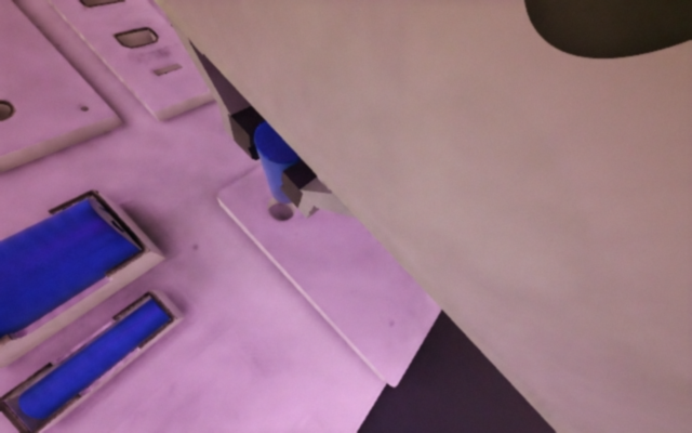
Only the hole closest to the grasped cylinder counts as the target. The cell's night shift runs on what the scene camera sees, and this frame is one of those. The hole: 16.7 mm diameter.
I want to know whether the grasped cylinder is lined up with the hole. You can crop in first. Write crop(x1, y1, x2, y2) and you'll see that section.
crop(200, 120, 350, 270)
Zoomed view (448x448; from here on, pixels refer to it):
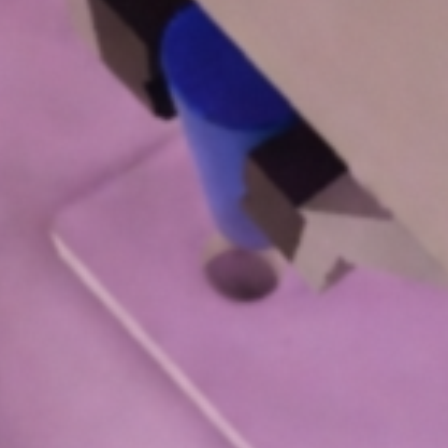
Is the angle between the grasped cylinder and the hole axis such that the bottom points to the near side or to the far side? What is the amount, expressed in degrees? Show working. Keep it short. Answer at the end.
Bottom at x=257, y=205
30 mm back along its center line: x=249, y=132
If it were straight, that would be at x=278, y=108
The difference has a component of 29.5 px to the near side
At about 6.52 px/mm, that's 29.5 / 6.52 = 4.5 mm
Its back end leans asin(4.5 / 30) = 9° that way, so its bottom points to the far side
Answer: 9 degrees to the far side
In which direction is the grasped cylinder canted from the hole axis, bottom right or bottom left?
Right
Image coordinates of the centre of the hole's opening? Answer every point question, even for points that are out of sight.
x=244, y=262
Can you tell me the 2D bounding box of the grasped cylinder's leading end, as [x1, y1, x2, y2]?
[209, 161, 304, 251]
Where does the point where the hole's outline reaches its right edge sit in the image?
x=285, y=270
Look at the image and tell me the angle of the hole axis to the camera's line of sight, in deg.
21
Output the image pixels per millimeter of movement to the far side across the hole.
4.6
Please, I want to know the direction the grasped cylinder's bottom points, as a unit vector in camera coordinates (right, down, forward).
[-0.21, 0.20, 0.96]
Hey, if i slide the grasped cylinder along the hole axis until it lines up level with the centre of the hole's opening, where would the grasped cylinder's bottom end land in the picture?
x=245, y=260
